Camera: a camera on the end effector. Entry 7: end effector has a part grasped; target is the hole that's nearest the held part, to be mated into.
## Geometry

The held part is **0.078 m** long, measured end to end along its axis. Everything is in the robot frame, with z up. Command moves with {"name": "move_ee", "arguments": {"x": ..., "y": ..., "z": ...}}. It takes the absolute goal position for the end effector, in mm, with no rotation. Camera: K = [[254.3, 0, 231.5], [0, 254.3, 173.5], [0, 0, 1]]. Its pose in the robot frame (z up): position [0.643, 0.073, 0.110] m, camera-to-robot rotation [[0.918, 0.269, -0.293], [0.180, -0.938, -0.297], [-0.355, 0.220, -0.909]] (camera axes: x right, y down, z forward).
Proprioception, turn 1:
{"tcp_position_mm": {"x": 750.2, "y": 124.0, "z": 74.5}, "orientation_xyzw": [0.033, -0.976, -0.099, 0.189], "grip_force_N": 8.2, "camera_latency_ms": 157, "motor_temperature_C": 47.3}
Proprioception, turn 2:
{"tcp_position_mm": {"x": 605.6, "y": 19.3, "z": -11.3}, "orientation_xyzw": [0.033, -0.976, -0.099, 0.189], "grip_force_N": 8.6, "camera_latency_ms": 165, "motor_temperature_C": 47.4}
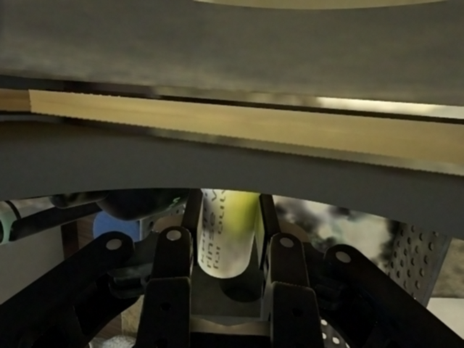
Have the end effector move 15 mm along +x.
{"name": "move_ee", "arguments": {"x": 620.6, "y": 19.3, "z": -11.3}}
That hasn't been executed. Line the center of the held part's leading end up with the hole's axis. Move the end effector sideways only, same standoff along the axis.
{"name": "move_ee", "arguments": {"x": 618.0, "y": 21.5, "z": -18.5}}
